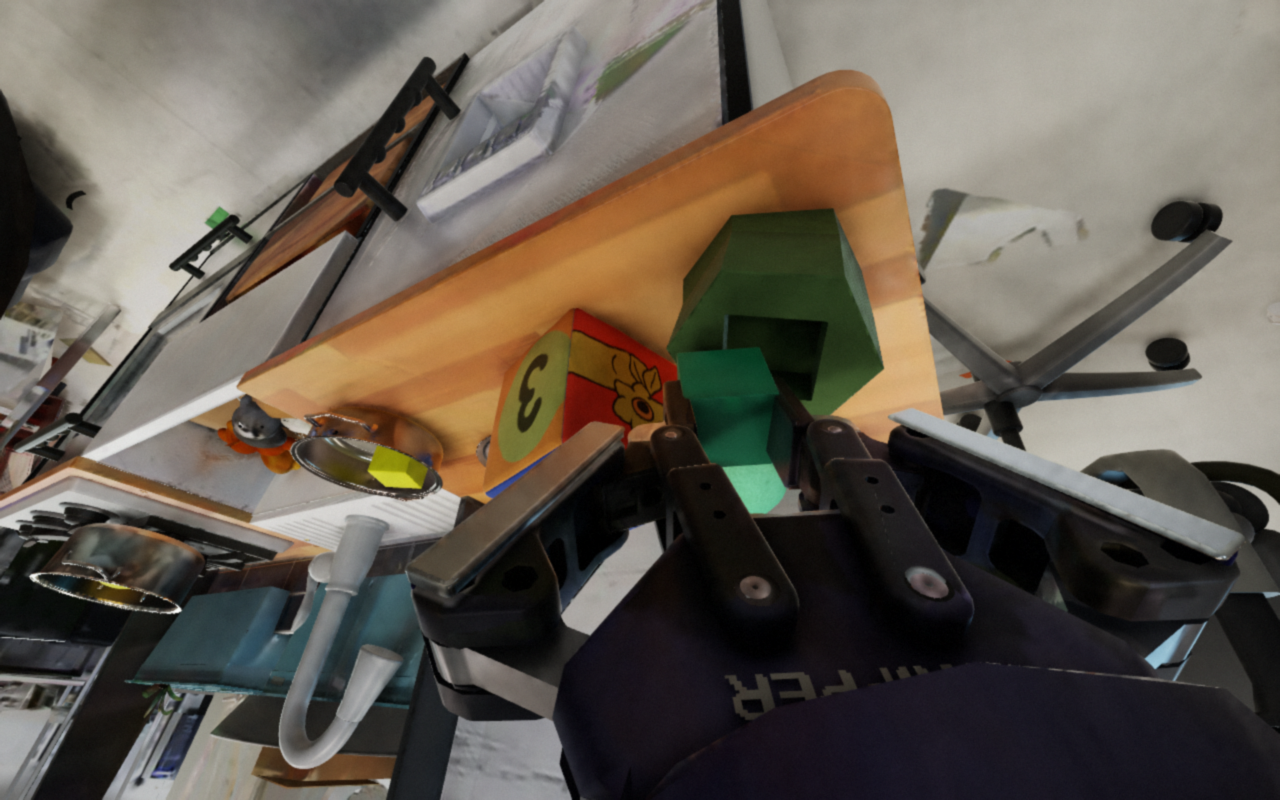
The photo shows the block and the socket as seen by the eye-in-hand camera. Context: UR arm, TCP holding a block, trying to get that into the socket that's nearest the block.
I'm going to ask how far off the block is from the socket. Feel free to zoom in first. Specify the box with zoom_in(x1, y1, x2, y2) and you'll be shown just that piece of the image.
zoom_in(550, 230, 850, 530)
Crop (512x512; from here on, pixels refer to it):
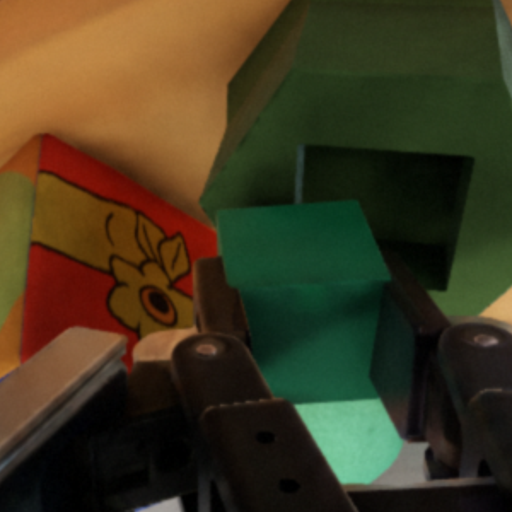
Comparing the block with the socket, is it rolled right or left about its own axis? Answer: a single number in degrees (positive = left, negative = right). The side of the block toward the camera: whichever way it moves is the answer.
+1.3
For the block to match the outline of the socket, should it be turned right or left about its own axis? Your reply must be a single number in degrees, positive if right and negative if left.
+1.3
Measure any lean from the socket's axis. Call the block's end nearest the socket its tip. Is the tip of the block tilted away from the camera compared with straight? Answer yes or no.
yes
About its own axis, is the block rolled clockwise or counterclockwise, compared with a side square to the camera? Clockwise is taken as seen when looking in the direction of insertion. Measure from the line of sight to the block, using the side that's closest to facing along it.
Clockwise
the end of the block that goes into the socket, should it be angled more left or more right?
right
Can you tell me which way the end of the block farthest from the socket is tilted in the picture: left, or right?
Right
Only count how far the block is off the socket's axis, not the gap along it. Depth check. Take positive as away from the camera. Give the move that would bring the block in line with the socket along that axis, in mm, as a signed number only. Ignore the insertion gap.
-8
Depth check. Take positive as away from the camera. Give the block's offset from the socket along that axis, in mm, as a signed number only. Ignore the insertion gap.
+8
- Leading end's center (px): (285, 262)
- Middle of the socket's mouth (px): (375, 220)
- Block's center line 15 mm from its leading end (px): (296, 303)
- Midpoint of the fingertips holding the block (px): (292, 292)
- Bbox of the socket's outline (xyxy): [290, 143, 475, 292]
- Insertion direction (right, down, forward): [0.25, -0.63, 0.74]
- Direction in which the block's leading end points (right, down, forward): [-0.02, -0.58, 0.82]
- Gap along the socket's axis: 9 mm
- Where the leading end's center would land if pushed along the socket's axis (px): (290, 238)
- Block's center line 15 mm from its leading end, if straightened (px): (275, 307)
